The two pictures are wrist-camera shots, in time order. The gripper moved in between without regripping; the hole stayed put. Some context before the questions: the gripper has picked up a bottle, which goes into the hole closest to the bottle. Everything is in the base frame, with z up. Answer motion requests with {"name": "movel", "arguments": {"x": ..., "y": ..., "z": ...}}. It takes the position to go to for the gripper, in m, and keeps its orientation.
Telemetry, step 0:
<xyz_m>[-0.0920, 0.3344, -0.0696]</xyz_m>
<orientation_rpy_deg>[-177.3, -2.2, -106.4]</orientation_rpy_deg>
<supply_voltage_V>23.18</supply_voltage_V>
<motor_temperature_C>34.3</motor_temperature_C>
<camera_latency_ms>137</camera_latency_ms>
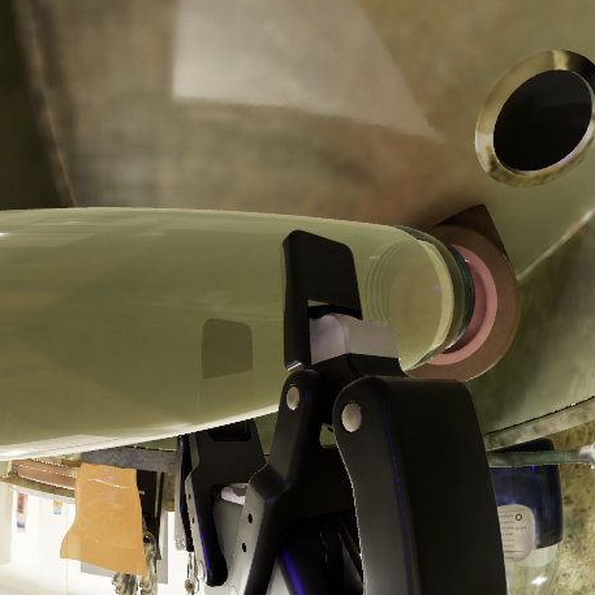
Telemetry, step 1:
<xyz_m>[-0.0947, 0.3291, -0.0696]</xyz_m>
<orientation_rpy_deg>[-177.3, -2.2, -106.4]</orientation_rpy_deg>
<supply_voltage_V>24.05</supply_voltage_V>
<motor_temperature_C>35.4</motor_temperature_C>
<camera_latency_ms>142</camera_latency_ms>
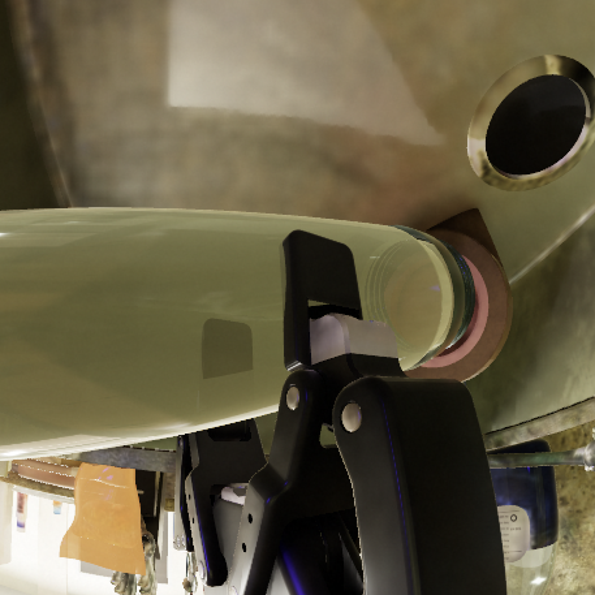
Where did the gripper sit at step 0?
[-0.0920, 0.3344, -0.0696]
